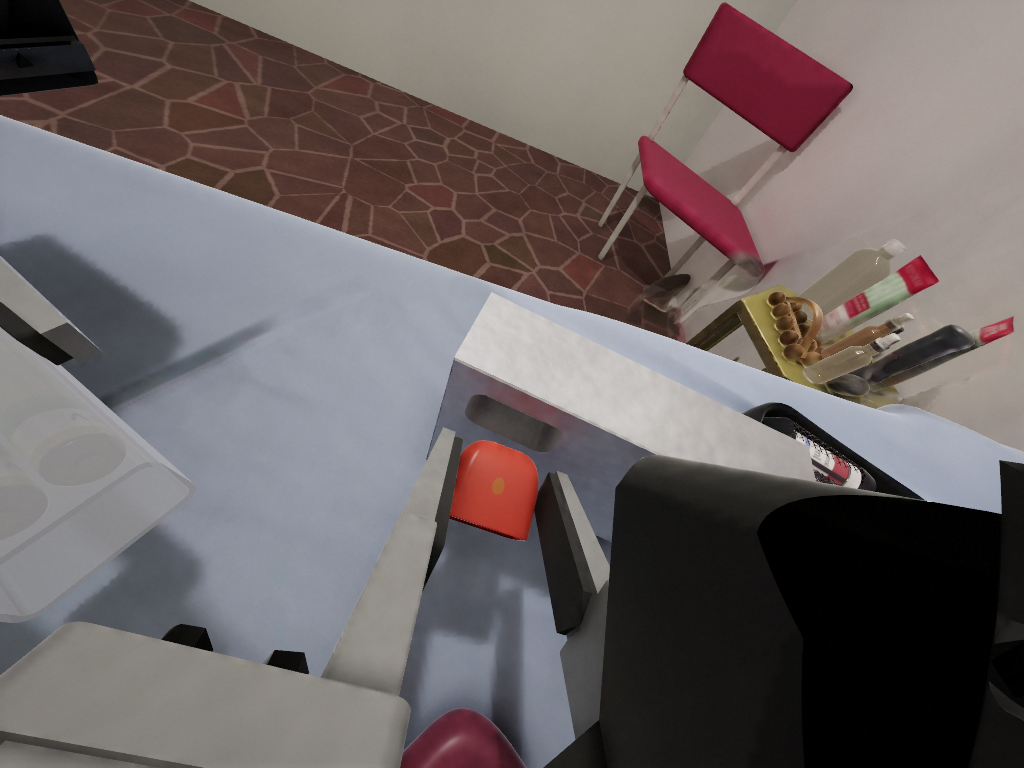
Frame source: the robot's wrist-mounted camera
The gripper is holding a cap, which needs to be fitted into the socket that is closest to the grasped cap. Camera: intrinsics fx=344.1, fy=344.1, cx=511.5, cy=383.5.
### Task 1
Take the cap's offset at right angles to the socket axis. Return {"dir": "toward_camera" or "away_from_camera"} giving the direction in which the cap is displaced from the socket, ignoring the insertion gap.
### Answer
{"dir": "away_from_camera"}

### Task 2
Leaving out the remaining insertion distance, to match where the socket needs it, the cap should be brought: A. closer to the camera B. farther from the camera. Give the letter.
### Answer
A

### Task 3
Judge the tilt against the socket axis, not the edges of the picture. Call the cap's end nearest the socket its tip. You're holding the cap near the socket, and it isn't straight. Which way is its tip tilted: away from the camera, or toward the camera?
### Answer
toward

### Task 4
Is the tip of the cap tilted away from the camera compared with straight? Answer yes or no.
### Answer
no

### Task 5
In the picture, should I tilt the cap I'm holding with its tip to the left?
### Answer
No

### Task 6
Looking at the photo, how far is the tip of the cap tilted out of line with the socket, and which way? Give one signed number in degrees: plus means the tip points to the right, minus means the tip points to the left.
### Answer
-4°
